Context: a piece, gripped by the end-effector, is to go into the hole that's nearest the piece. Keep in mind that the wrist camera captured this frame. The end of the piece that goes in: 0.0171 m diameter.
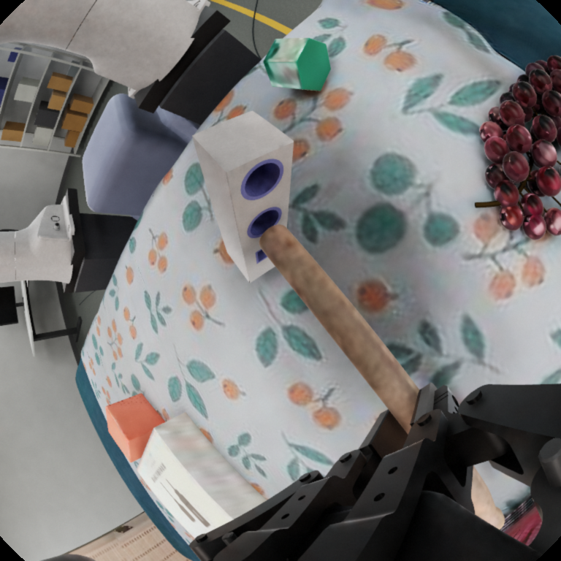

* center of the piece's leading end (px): [268, 232]
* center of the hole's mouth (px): [264, 223]
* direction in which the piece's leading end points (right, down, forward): [-0.59, -0.75, 0.29]
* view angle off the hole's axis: 61 degrees
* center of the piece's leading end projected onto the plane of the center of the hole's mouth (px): [263, 226]
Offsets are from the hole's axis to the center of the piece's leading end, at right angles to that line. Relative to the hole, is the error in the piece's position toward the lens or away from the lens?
Away from the lens
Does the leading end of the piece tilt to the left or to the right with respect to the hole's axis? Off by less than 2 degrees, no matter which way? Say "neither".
neither
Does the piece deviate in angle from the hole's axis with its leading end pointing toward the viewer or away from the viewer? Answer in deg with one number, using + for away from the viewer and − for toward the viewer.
0
